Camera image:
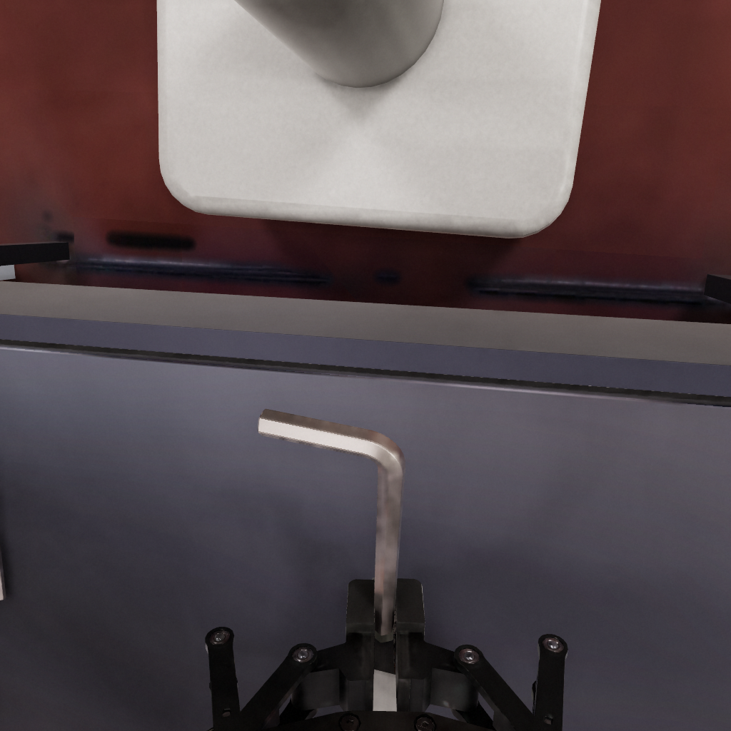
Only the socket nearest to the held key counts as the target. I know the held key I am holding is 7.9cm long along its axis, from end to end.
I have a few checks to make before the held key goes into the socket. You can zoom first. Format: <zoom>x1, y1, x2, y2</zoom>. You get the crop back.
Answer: <zoom>300, 520, 500, 720</zoom>
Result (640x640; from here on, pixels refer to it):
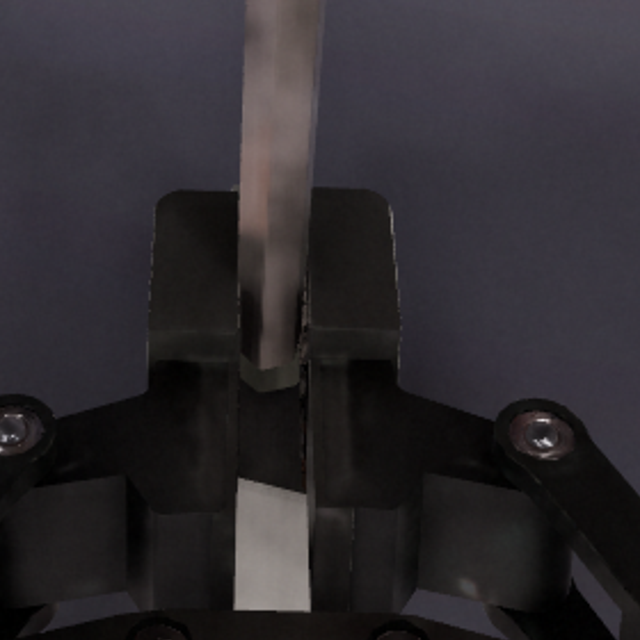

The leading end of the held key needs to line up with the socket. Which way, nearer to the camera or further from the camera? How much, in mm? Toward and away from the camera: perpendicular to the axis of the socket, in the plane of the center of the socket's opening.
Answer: further, 5 mm

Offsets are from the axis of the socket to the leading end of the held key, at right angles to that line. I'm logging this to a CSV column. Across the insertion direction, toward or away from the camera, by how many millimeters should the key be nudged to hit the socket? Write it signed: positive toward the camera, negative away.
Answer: -5

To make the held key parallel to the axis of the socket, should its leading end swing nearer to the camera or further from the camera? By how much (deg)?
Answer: nearer, 14°

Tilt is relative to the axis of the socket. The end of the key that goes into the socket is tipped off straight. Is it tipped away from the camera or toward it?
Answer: away

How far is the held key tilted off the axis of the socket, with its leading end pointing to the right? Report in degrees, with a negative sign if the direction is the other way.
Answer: -1
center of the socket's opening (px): (268, 361)
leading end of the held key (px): (268, 339)
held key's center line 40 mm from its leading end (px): (281, 90)
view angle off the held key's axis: 26°
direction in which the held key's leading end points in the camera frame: [-0.01, 0.77, 0.64]
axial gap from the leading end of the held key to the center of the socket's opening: 9 mm
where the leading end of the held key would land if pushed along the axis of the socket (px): (266, 409)
